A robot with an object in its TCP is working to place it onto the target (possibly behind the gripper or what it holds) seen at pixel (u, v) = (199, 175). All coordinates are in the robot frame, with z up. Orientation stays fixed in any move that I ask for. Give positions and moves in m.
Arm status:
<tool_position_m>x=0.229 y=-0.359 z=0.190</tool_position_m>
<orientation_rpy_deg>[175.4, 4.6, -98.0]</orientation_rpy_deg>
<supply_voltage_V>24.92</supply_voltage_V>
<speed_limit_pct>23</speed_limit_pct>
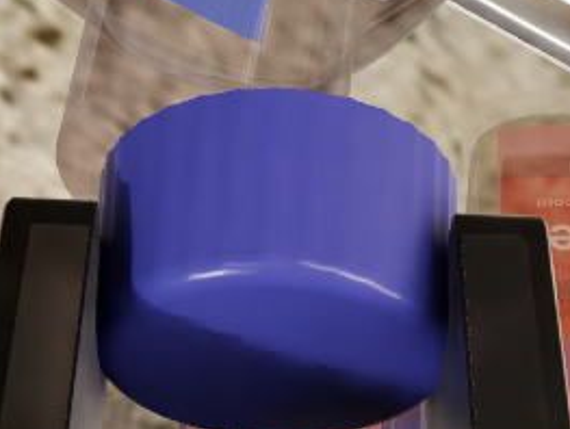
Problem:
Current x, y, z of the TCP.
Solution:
x=0.229 y=-0.359 z=0.190

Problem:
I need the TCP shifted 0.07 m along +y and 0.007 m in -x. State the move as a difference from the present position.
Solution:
x=-0.007 y=0.070 z=0.000
